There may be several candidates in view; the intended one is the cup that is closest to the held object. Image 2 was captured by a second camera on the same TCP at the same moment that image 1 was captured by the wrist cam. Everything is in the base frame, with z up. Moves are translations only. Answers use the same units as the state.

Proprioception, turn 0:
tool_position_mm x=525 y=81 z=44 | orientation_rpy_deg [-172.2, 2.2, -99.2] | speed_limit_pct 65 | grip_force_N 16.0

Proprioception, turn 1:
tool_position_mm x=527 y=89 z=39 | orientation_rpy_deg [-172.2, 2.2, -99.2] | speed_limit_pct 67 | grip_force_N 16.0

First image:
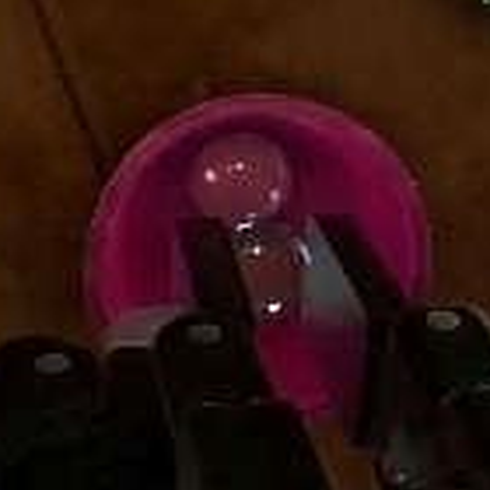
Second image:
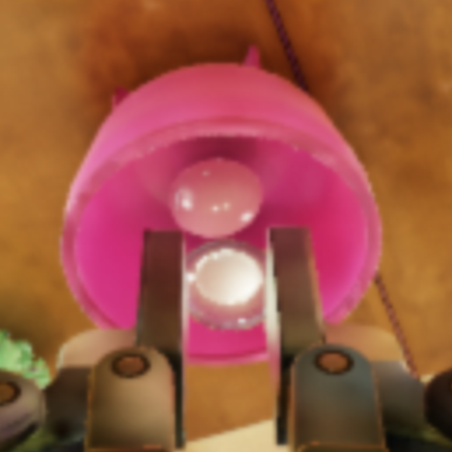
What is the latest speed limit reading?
67%
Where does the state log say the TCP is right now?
x=527 y=89 z=39
